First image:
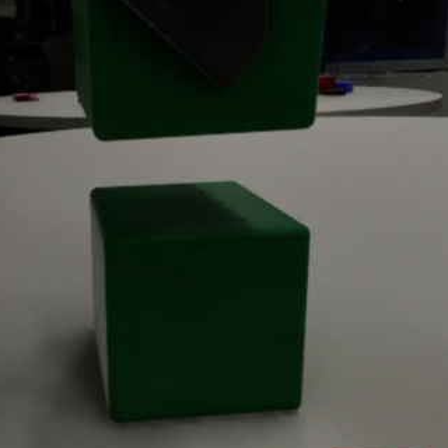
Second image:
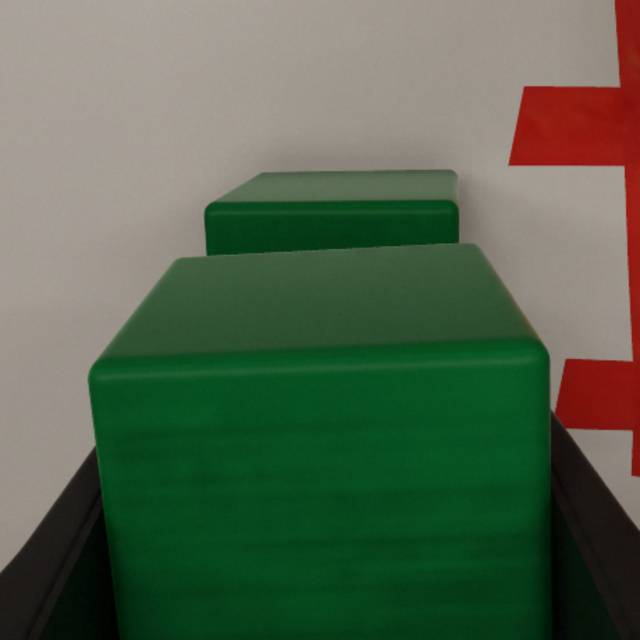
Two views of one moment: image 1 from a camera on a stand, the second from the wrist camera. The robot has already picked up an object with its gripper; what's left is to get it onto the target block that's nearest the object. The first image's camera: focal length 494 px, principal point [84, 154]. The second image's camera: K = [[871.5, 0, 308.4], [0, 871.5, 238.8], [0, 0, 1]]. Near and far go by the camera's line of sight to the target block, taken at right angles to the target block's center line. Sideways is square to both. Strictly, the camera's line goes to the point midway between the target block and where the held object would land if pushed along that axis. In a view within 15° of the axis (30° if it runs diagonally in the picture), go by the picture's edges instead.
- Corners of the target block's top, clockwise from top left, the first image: [90, 186], [236, 179], [311, 224], [105, 236]
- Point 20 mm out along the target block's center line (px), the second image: [312, 364]
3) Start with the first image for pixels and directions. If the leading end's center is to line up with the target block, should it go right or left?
Right
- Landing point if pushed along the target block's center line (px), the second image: [353, 342]
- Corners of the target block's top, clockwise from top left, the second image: [201, 206], [456, 204], [457, 451], [216, 441]
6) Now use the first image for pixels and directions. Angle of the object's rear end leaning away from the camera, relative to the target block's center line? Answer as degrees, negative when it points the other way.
-8
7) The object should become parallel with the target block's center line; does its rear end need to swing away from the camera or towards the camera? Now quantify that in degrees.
Away, 8 degrees
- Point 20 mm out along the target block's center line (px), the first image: [182, 132]
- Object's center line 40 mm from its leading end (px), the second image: [329, 518]
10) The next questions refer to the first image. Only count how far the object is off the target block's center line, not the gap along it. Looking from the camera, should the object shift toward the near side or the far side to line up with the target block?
Far side
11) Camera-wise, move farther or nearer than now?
Farther
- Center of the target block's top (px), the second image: [329, 329]
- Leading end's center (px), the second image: [333, 392]
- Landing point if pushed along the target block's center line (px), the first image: [177, 207]
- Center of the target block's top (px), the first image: [182, 202]
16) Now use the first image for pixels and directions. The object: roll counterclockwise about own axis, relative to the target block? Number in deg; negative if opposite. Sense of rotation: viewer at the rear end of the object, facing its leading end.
1
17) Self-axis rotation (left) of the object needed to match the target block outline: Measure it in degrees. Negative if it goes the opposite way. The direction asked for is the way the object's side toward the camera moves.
1
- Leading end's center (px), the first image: [177, 112]
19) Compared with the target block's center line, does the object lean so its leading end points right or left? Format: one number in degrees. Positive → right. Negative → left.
-1
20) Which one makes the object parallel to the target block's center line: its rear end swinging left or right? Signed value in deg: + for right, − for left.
-1
